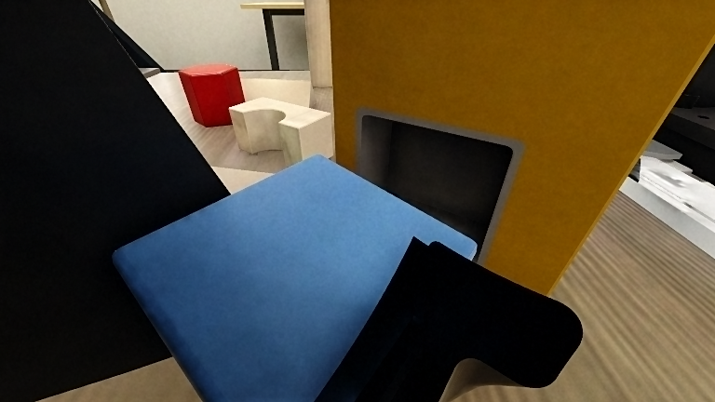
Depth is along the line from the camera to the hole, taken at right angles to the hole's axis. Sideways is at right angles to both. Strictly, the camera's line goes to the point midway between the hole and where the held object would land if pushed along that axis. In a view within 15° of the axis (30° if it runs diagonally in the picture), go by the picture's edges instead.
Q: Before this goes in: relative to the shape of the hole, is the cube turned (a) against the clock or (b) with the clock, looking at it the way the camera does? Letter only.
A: b

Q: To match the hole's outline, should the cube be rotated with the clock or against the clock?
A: against

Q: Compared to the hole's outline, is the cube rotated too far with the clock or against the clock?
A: with

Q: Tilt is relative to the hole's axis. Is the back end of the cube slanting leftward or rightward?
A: It slants leftward.

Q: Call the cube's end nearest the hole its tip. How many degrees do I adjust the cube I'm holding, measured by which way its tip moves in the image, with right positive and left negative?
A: -8°

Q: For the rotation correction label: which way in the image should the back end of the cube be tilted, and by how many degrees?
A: Right, 8°

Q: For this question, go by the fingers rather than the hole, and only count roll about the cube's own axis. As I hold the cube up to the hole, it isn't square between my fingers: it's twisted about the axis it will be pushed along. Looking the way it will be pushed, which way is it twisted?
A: Clockwise

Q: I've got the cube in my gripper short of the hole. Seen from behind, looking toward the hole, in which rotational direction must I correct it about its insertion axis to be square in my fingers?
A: Counter-clockwise

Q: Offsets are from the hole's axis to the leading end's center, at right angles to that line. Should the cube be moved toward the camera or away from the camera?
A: away from the camera

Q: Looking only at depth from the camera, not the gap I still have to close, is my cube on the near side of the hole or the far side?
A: It's on the near side.
